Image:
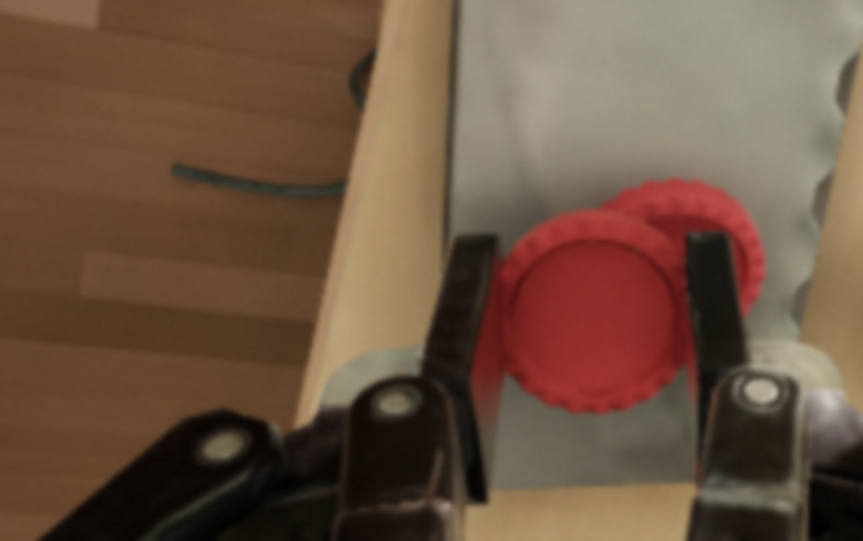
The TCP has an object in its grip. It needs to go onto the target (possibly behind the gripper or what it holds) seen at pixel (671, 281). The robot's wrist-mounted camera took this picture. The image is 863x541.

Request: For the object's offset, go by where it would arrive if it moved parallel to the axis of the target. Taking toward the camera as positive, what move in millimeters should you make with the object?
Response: -3.2 mm
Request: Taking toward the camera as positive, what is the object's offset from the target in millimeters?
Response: 3.2 mm
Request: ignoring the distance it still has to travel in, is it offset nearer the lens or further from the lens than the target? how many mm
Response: nearer the lens, 3.2 mm
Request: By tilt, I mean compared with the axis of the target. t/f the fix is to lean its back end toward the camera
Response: false
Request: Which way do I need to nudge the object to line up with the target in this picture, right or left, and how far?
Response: Right, 12.7 mm
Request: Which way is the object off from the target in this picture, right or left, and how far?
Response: Left, 12.7 mm
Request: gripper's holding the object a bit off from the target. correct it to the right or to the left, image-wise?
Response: to the right
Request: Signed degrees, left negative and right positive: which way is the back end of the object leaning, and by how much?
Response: -5°
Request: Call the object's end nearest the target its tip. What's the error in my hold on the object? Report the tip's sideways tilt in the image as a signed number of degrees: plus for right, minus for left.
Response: 5°
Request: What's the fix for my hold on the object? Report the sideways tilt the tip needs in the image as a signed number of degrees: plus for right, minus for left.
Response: -5°
